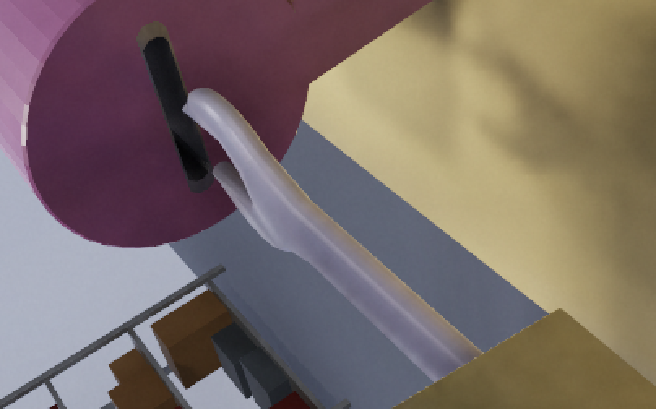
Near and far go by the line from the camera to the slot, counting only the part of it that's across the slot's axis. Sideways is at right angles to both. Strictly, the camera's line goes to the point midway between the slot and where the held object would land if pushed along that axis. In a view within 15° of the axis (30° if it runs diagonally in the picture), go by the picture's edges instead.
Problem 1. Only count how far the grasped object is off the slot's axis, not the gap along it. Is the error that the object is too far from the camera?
Yes
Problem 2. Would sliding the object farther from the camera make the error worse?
Yes
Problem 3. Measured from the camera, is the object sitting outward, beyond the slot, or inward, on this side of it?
Outward
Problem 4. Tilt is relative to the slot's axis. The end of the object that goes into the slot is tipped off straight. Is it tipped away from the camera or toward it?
away
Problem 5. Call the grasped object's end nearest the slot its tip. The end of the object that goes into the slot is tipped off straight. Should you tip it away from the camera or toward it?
toward
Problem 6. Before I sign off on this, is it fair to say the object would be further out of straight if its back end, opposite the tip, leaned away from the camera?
No
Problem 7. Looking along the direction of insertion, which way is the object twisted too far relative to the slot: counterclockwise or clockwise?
counterclockwise
